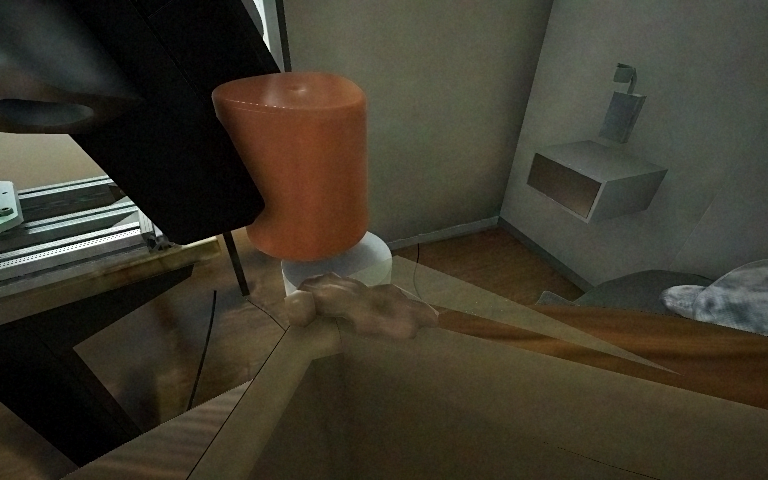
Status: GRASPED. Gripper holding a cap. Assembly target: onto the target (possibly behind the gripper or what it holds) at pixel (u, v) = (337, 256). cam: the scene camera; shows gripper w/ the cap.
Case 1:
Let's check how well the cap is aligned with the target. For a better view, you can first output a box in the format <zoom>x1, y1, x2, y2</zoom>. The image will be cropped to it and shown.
<zoom>90, 10, 420, 340</zoom>
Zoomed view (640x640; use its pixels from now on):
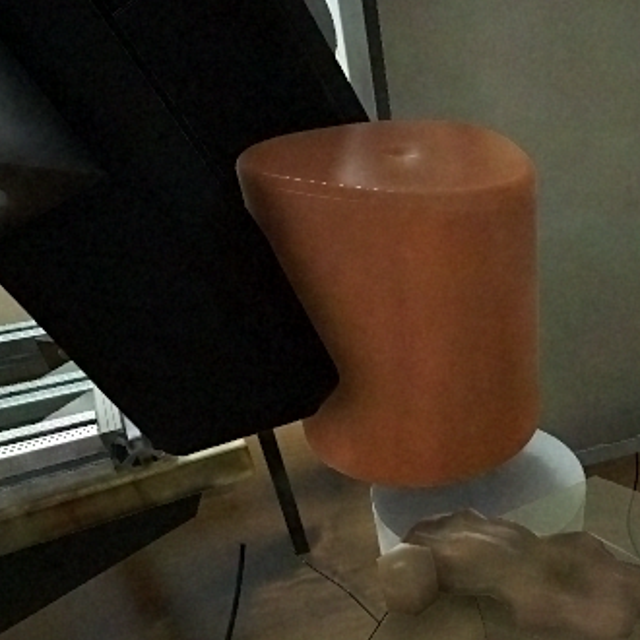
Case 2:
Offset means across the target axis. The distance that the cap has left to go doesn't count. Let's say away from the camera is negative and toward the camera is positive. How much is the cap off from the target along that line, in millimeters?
-3.3 mm
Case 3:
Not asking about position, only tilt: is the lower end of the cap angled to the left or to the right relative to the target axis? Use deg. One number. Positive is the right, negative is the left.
0
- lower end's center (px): x=425, y=412
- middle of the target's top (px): x=480, y=478
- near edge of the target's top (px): x=489, y=557
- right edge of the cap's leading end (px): x=538, y=406
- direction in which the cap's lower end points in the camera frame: [-0.06, 0.79, 0.62]
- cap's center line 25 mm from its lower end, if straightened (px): x=404, y=201
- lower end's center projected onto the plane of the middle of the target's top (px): x=431, y=466
